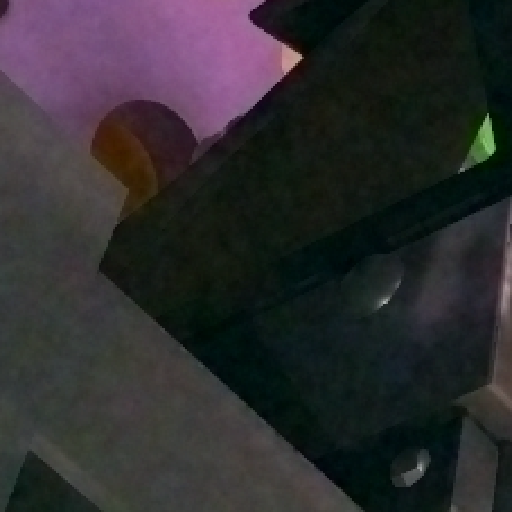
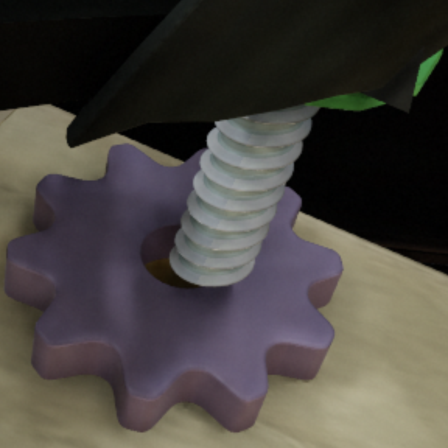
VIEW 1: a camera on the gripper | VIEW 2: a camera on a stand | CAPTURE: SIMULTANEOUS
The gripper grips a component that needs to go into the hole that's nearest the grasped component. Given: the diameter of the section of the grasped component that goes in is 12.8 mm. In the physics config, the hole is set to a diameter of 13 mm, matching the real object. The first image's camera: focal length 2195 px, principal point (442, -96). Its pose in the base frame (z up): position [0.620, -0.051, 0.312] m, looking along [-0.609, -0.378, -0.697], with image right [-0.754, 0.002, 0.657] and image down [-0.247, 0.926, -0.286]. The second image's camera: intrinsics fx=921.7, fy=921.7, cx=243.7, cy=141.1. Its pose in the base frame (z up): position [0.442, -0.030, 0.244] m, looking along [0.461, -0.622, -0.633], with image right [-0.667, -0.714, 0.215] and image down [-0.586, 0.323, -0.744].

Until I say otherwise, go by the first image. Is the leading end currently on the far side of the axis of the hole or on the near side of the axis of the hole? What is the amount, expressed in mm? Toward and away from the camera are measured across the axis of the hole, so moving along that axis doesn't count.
far side, 4.8 mm
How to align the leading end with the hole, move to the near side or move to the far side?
near side
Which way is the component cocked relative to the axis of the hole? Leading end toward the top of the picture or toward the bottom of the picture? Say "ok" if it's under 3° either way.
ok
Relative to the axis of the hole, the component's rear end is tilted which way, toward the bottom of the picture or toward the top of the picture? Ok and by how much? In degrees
0°
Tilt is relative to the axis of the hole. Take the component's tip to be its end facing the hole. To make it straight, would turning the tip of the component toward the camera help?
No
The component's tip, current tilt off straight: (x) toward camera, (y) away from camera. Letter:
x
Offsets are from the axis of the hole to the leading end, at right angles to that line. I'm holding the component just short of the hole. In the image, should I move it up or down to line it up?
up
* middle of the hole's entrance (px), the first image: (149, 166)
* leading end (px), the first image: (229, 188)
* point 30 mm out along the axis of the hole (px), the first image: (342, 97)
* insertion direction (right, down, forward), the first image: [-0.66, 0.29, 0.70]
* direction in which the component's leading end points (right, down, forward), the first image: [-0.69, 0.29, 0.66]
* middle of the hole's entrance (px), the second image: (182, 255)
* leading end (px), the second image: (204, 266)
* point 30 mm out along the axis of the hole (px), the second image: (220, 110)
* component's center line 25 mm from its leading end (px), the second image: (247, 147)
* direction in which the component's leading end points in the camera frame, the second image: [-0.26, 0.72, 0.64]
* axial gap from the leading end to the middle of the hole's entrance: 4.6 mm
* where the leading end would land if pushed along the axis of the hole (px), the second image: (198, 286)
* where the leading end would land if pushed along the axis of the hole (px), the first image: (201, 197)
